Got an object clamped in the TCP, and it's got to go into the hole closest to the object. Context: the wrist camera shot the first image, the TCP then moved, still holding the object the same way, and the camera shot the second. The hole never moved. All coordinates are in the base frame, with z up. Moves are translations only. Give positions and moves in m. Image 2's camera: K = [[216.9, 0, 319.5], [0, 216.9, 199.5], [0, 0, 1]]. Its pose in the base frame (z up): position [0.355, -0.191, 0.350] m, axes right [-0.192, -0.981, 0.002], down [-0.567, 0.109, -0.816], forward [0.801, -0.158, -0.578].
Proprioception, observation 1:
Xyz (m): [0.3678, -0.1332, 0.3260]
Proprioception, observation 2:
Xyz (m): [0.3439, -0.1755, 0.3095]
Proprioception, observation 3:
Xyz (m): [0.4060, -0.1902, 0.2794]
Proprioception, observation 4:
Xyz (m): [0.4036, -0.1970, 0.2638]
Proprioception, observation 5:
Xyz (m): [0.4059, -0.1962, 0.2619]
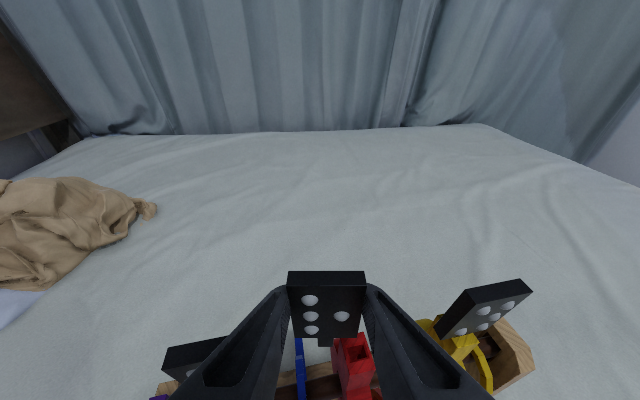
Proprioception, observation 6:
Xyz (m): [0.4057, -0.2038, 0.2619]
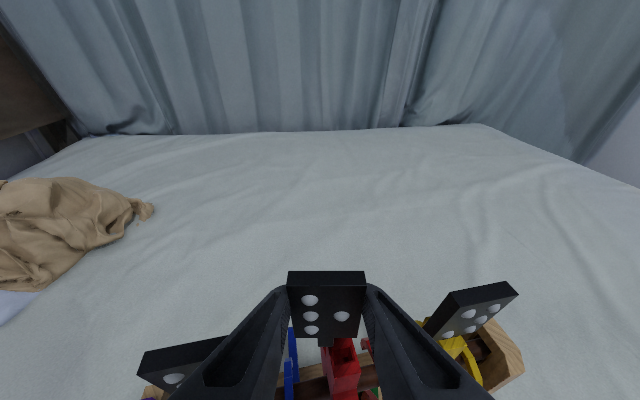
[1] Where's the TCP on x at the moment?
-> 0.4057 m
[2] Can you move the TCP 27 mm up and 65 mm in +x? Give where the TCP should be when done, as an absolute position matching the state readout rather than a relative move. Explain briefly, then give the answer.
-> Now at [0.4057, -0.2038, 0.2619]
Move by [0.0650, 0.0000, 0.0270]
x: 0.4057 + 0.0650 = 0.4707
y: -0.2038 + 0.0000 = -0.2038
z: 0.2619 + 0.0270 = 0.2889
Final answer: [0.4707, -0.2038, 0.2889]
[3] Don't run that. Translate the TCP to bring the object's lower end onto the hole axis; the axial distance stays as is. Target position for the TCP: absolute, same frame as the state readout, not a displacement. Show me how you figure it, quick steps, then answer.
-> Now at [0.4057, -0.2038, 0.2619]
Move by [-0.0056, -0.0084, 0.0000]
x: 0.4057 - 0.0056 = 0.4001
y: -0.2038 - 0.0084 = -0.2122
z: 0.2619 + 0.0000 = 0.2619
Final answer: [0.4001, -0.2122, 0.2619]
